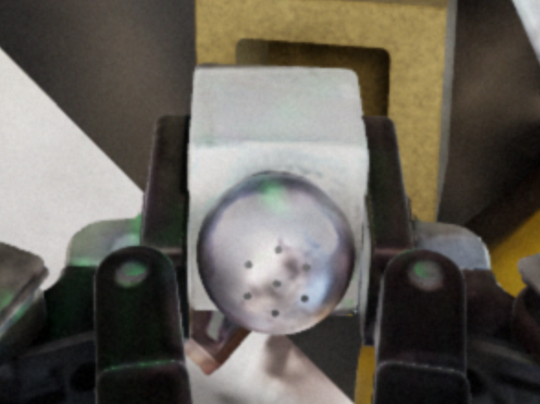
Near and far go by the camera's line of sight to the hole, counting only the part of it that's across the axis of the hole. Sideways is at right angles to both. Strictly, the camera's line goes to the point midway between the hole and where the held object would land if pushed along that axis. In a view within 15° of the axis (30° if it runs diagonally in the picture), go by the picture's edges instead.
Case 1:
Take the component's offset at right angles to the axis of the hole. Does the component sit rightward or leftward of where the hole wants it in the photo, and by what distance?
Leftward, 4 mm
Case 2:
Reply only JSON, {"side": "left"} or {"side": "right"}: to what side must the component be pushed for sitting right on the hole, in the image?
{"side": "right"}
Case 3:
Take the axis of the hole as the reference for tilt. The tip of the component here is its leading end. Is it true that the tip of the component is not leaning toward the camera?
Yes
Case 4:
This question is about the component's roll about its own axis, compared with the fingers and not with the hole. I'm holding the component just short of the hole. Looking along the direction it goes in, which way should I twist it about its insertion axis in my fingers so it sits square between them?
Counterclockwise
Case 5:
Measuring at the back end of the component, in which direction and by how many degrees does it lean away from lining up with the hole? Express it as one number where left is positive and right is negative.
-8°
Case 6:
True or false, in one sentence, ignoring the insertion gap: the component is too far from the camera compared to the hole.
True, it is too far from the camera.
